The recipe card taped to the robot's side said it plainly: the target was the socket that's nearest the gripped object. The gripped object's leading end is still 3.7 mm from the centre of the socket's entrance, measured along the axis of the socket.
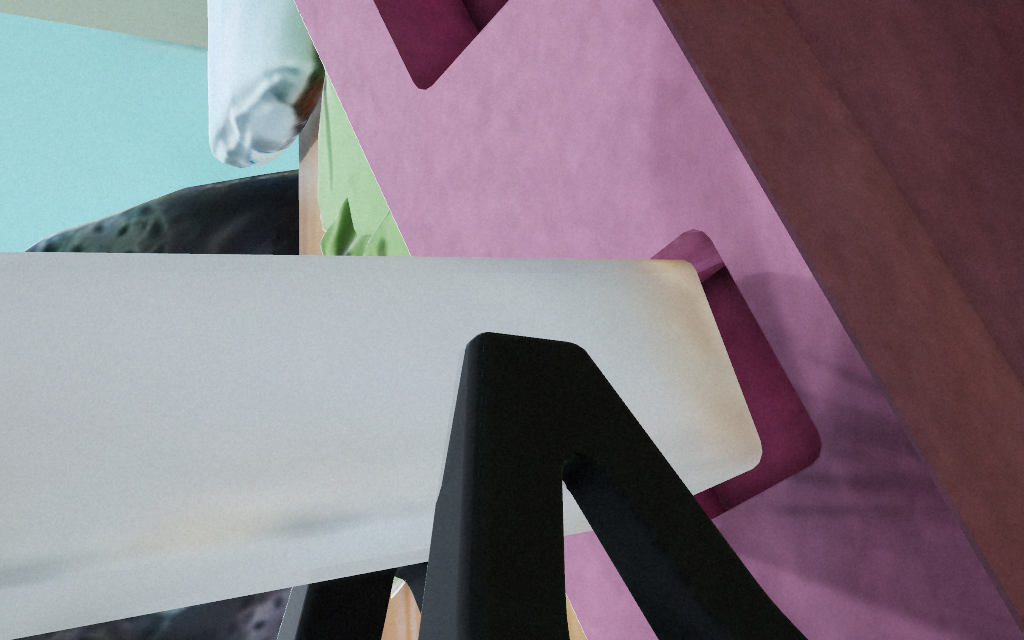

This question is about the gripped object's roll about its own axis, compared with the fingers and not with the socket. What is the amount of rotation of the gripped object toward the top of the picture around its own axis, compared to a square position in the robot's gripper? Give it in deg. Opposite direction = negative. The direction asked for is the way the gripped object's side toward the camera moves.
-1
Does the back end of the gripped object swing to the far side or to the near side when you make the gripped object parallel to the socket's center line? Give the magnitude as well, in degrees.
near side, 5°
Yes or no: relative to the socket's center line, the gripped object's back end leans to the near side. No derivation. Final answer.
no
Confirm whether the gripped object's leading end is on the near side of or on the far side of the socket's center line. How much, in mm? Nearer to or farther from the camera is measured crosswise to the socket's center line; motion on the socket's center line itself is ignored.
near side, 0.3 mm
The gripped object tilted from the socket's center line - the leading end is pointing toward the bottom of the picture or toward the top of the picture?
down
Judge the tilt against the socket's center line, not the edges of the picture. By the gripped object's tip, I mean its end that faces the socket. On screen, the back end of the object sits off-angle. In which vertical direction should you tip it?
Down
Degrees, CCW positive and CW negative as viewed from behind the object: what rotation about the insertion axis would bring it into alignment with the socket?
5°
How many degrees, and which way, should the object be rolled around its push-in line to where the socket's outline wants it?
5° counterclockwise.
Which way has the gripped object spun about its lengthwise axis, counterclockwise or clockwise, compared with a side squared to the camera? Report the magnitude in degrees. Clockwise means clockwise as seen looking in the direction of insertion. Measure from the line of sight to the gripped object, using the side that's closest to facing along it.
counterclockwise, 20°
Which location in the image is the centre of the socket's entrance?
[671, 393]
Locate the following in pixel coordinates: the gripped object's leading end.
[655, 395]
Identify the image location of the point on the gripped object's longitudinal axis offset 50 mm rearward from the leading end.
[316, 420]
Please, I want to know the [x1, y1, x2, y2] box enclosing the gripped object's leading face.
[559, 247, 771, 533]
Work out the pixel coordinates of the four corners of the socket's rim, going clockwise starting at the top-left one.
[541, 345], [697, 214], [830, 452], [646, 561]
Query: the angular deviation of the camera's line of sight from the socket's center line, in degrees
38°
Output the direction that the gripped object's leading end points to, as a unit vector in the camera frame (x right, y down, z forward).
[0.77, -0.01, 0.64]
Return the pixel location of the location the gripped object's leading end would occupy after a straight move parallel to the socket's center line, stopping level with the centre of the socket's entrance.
[672, 392]
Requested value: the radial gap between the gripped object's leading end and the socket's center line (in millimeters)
0.4 mm
